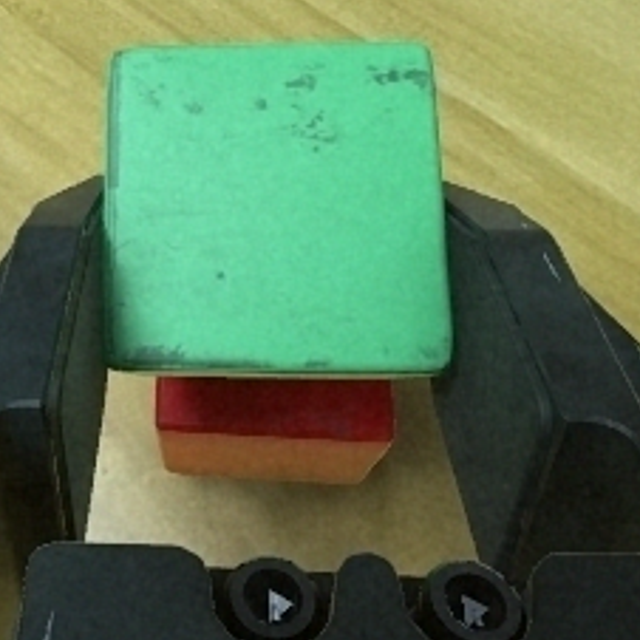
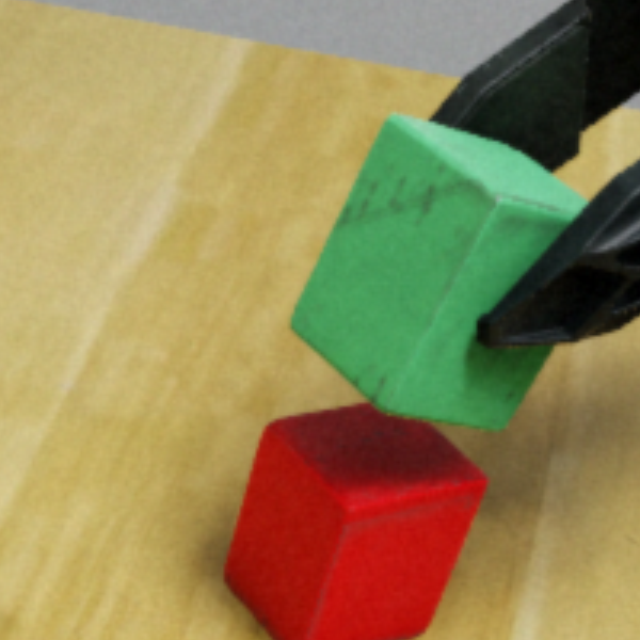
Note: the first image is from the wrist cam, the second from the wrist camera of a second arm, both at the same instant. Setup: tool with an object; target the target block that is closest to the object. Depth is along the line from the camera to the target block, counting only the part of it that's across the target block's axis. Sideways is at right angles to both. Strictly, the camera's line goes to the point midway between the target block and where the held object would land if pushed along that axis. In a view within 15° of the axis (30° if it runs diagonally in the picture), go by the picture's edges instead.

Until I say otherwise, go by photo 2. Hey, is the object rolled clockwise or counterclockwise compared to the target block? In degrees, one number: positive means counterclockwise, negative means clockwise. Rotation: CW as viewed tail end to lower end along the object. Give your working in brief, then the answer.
Across its lower end, its midline runs from (345, 338) to (444, 426)
Matched to the target block, that would run from (347, 338) to (442, 426)
So it's rolled about 2° counterclockwise
Final answer: 2

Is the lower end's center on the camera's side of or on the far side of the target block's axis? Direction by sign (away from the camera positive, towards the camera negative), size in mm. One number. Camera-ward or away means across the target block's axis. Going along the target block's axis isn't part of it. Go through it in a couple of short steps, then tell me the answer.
Photo 2: lower end at (393, 381), target block at (377, 447)
Photo 1: lower end at (255, 250), target block at (272, 319)
Let g be the gap along the axis, d the offset away from photo 2's camera, and s the offset to the right in photo 2
s ≈ -1.4 mm
In photo 2 it looks 12.6 mm out along the axis: 0.9 g + 0.43 d = 12.6
In photo 1 it looks -4.7 mm across the axis (right is positive): 0.85 d - 0.53 s = -4.7
Solving: g = 17.1 mm, d = -6.4 mm
Final answer: -6.4

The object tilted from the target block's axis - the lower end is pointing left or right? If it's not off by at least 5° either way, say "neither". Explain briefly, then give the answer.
Lower end at (393, 381)
30 mm back along its center line: (476, 226)
If it were straight, that would be at (447, 225)
The difference has a component of 28.5 px right
At about 4.8 px/mm, that's 28.5 / 4.8 = 5.9 mm
Its tail end leans asin(5.9 / 30) = 11° that way, so its lower end points left
Final answer: Left

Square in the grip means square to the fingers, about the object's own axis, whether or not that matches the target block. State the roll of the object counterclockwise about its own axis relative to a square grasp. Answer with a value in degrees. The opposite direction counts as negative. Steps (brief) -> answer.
Across its lower end, its midline runs from (345, 338) to (444, 426)
Square in the fingers, that would run from (346, 338) to (443, 426)
So it's rolled about 1° counterclockwise
Final answer: 1

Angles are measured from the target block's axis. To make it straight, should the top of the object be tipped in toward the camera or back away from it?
It should be tipped 11 degrees in toward the camera.

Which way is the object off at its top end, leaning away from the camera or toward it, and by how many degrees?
Away from the camera, 11°

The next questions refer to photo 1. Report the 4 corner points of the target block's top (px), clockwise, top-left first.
(163, 214), (381, 220), (399, 441), (152, 428)

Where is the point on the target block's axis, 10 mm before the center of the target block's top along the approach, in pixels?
(276, 298)

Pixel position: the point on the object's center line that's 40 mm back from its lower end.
(271, 198)

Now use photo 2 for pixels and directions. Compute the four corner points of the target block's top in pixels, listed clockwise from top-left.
(262, 418), (402, 391), (494, 477), (350, 507)

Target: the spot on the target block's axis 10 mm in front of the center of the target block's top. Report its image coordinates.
(392, 402)

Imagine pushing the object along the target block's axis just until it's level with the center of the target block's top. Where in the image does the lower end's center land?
(366, 459)

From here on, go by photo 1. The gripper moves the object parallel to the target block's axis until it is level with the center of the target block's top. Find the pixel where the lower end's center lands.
(250, 290)

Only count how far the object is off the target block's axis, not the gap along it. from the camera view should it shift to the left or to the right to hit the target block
to the right

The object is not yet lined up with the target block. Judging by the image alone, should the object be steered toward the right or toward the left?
Toward the right

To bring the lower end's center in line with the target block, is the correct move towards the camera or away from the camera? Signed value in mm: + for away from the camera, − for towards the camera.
-4.8

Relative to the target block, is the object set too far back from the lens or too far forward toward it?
Too far back from the lens, 4.8 mm.
